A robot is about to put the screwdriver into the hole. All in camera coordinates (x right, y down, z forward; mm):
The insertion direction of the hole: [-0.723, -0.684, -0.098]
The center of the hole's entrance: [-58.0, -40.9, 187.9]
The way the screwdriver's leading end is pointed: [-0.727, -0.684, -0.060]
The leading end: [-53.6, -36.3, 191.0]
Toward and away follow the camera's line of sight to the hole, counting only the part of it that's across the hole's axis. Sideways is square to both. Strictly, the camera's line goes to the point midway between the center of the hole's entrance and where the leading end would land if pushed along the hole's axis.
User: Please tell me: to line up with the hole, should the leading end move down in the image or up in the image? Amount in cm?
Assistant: 0.02 cm up
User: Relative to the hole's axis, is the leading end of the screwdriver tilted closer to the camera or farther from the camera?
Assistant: farther
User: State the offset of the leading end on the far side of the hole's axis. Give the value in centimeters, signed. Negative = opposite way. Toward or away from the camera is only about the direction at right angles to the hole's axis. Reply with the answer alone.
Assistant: 0.25
